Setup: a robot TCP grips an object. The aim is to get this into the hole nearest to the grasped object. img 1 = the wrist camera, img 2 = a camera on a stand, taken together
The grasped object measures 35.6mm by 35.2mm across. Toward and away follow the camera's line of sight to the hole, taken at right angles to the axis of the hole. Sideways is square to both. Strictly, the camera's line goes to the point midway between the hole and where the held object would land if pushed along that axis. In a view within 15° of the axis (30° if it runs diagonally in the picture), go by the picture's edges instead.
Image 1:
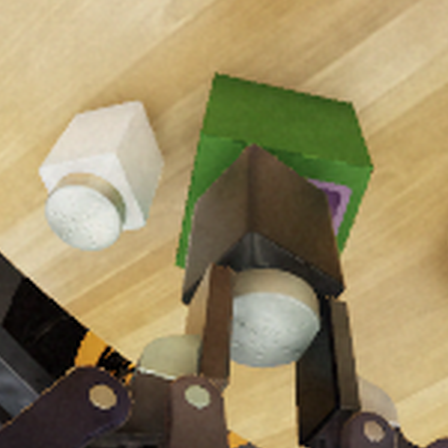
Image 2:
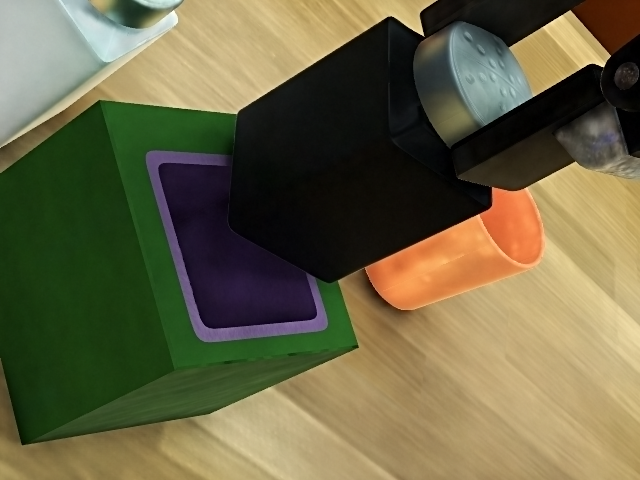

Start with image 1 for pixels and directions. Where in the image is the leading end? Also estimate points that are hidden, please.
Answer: [260, 199]

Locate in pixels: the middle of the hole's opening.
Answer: [277, 225]

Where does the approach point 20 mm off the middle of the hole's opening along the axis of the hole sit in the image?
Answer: [278, 258]

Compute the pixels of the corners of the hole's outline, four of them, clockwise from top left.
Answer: [235, 171], [343, 192], [315, 272], [215, 255]

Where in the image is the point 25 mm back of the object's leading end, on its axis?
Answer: [261, 242]

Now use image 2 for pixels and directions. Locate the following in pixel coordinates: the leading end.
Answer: [281, 199]

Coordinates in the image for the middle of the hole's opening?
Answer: [240, 243]

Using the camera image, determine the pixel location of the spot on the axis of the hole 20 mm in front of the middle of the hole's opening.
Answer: [299, 210]

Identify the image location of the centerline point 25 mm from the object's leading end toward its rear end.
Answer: [356, 158]

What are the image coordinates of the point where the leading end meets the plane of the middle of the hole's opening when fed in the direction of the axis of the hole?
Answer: [267, 207]

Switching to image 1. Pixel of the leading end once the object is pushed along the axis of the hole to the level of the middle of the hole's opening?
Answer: [260, 192]

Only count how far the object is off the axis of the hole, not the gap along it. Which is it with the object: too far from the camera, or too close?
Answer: Too close to the camera, 15 mm.

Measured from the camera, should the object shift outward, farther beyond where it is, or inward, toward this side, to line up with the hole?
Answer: Outward

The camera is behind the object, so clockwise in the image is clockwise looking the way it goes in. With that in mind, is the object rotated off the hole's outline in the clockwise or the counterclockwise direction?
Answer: It's rotated off in the clockwise direction.

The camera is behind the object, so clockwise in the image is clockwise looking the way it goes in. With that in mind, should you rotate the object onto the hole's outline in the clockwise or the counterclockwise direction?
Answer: Rotate it in the counterclockwise direction.

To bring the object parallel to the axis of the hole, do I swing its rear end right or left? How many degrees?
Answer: Left, 1 degree

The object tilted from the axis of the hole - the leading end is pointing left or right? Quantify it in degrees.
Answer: Left, 1 degree

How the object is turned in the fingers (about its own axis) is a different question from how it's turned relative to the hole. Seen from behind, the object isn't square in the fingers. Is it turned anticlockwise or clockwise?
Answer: clockwise

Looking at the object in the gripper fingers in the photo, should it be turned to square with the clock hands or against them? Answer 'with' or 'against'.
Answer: against

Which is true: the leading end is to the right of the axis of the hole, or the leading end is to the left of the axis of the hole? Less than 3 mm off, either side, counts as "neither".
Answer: Left

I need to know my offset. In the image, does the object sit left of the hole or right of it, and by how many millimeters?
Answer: Left of it, 6 mm
